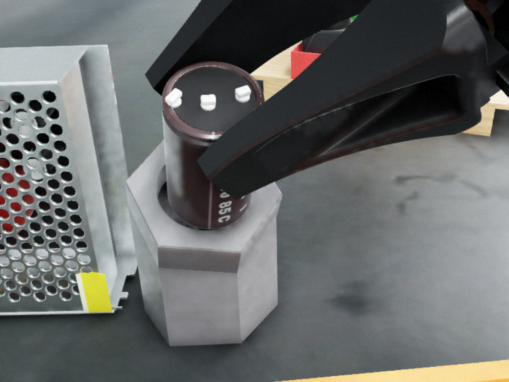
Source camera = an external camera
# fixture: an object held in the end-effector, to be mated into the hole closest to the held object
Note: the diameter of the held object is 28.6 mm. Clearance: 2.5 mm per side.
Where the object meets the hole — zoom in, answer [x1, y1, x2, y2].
[120, 80, 380, 340]
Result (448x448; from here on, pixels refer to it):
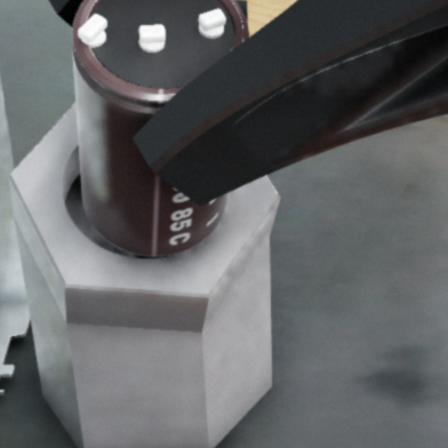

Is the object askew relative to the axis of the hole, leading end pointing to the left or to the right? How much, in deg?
Right, 1°

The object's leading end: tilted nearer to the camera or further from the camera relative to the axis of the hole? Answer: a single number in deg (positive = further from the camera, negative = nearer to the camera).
-1

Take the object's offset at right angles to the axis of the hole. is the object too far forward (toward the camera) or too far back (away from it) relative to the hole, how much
too far forward, 3.7 mm

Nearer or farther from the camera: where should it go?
farther

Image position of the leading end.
(154, 196)

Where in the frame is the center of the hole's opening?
(145, 185)

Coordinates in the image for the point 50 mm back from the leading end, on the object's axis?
(161, 29)

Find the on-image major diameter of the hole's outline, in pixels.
166 px

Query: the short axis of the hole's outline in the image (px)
140 px

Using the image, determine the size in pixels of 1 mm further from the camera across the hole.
4.2

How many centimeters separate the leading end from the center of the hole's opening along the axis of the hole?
0.18 cm

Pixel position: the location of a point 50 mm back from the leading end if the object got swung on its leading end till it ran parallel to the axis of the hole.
(169, 34)

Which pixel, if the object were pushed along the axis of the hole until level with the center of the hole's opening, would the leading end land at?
(154, 201)

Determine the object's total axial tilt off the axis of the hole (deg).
2°
